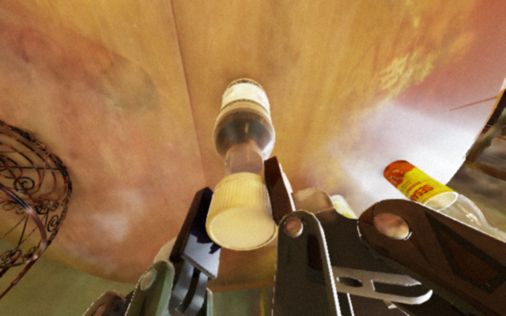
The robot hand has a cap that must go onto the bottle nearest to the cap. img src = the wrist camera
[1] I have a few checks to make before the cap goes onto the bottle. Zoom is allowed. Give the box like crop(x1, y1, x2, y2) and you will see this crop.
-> crop(160, 110, 300, 250)
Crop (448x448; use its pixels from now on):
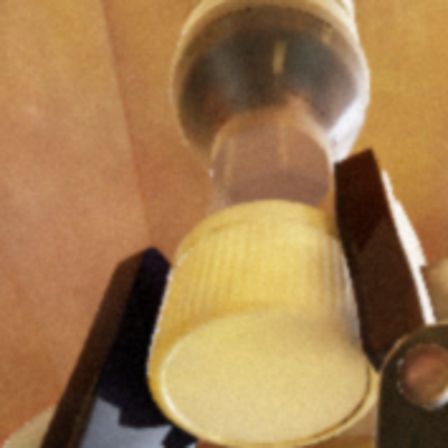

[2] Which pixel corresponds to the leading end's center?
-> (271, 280)

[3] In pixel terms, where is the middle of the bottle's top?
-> (279, 226)

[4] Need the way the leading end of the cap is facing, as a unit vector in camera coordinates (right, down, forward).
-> [-0.04, -0.51, 0.86]

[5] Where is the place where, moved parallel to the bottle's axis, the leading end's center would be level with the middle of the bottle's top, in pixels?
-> (271, 234)

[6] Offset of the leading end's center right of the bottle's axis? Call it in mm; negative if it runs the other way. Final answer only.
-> -1.7

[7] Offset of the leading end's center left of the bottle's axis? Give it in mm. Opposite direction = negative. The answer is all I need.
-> +1.7

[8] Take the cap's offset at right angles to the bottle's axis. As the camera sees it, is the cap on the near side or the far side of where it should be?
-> the far side

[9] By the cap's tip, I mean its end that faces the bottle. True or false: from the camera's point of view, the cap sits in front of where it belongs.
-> False

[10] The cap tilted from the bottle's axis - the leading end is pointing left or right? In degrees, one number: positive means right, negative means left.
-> +1

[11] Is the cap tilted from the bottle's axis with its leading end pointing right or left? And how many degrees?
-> 1° right

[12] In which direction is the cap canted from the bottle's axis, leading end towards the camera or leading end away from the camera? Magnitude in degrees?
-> 1° away

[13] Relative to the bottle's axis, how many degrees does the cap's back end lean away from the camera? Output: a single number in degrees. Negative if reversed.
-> -1
